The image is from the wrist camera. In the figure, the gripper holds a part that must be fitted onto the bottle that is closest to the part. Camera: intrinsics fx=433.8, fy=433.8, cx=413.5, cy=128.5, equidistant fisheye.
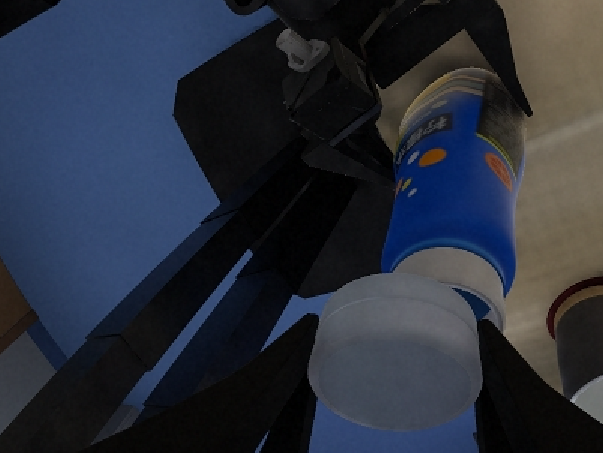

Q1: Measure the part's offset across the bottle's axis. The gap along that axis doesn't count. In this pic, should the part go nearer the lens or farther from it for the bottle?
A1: Farther

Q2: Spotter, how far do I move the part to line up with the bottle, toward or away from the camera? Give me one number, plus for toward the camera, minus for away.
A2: -1.3 mm

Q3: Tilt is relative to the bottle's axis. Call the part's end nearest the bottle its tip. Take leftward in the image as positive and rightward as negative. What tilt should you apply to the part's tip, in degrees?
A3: -6°

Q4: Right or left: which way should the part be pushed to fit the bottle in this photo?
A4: It should be pushed to the right.

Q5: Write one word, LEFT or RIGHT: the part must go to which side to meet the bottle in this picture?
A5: RIGHT
